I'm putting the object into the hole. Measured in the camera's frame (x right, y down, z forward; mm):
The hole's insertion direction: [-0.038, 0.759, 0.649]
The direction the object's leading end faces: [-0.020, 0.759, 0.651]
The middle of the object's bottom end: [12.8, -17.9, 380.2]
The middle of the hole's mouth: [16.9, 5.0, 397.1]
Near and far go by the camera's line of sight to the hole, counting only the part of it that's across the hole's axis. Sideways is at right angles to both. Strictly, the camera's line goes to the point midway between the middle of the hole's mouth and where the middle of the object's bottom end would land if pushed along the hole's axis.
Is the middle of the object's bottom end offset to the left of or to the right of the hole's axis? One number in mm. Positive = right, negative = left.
-5

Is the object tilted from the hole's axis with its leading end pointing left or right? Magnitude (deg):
1° right

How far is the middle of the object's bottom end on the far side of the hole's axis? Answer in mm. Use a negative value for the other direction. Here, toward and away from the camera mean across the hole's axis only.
+2
